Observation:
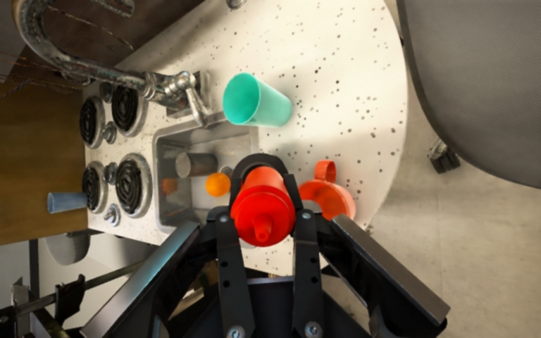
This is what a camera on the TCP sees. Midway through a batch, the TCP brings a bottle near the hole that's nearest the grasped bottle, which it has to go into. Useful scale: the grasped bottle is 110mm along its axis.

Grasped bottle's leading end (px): [264, 184]
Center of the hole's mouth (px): [260, 182]
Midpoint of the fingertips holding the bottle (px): [263, 188]
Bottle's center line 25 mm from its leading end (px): [266, 191]
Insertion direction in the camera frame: [-0.09, -0.03, 1.00]
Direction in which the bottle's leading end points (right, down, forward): [-0.09, -0.15, 0.98]
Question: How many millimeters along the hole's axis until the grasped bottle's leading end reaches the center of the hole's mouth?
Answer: Hard to tell when looking along the axis: roughly 14 to 37 mm. A look from the side would settle it.
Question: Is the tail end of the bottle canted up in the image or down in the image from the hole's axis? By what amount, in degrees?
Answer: 7.2 degrees down
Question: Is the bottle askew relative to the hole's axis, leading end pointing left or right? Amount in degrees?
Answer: 0.3 degrees left
